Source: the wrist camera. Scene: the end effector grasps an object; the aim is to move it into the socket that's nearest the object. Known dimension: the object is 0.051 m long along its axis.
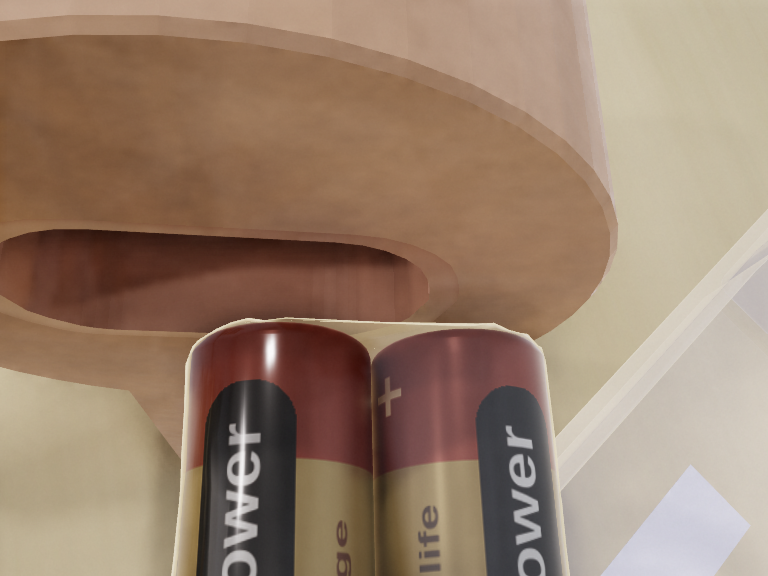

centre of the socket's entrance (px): (215, 291)
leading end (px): (372, 338)
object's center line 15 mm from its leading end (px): (376, 529)
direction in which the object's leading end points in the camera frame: [-0.03, -0.91, 0.41]
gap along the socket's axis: 2 mm
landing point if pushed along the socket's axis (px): (371, 311)
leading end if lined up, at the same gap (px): (214, 320)
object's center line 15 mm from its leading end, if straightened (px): (375, 530)

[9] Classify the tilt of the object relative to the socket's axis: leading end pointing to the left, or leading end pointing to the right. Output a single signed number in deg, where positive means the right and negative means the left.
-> 0

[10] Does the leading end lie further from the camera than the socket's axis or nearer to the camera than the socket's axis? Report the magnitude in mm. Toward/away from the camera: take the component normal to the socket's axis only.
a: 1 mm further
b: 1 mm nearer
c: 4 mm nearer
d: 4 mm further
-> d

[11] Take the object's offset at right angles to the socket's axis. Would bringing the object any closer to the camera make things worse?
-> No

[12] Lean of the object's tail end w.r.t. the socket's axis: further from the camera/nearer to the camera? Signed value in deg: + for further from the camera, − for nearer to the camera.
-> -1
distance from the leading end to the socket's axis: 13 mm
